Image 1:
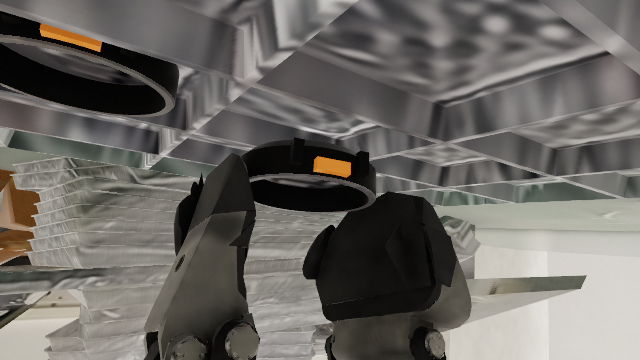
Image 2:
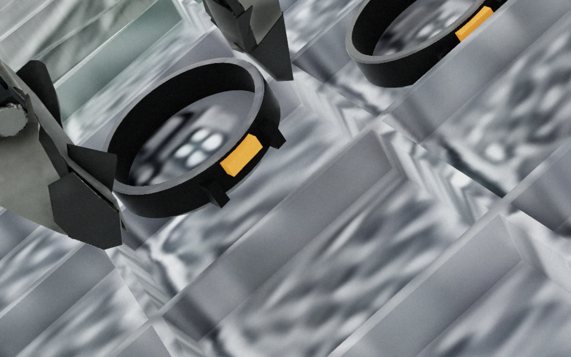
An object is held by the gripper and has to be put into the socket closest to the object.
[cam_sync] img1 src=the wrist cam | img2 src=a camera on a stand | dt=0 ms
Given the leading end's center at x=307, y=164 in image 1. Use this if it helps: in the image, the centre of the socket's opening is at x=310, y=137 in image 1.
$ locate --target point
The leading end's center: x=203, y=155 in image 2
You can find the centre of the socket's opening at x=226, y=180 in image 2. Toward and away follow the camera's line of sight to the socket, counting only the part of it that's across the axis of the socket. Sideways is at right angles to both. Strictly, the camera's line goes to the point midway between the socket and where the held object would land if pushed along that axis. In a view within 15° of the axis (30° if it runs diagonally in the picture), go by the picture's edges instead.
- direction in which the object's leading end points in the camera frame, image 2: [0.46, 0.67, 0.58]
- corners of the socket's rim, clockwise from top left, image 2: x=103, y=228, x=283, y=69, x=367, y=125, x=158, y=311

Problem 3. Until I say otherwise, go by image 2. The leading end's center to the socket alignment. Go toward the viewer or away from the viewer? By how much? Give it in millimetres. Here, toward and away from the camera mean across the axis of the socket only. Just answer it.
0.2 mm toward

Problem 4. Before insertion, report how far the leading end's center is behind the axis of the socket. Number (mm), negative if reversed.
+0.2

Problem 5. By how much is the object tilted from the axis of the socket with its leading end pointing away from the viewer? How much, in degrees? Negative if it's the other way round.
+7

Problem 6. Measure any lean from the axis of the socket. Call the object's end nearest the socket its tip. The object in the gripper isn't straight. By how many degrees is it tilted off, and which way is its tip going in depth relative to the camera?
7°, tip away from the camera
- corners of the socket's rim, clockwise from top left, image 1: x=193, y=132, x=250, y=85, x=437, y=142, x=341, y=164
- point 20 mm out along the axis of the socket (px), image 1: x=304, y=194
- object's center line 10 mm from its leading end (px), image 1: x=305, y=191
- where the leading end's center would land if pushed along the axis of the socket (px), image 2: x=225, y=180
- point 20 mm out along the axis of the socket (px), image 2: x=179, y=126

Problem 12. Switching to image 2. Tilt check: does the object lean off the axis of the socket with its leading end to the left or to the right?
left

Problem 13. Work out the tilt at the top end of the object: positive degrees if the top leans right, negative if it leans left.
+4°
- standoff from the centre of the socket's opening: 9.5 mm
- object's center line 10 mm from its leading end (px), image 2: x=183, y=127
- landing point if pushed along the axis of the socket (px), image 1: x=310, y=137

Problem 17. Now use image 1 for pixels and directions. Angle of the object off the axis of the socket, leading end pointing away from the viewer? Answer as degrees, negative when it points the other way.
+8

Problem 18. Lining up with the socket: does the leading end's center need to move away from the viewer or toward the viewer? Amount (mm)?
0.3 mm toward
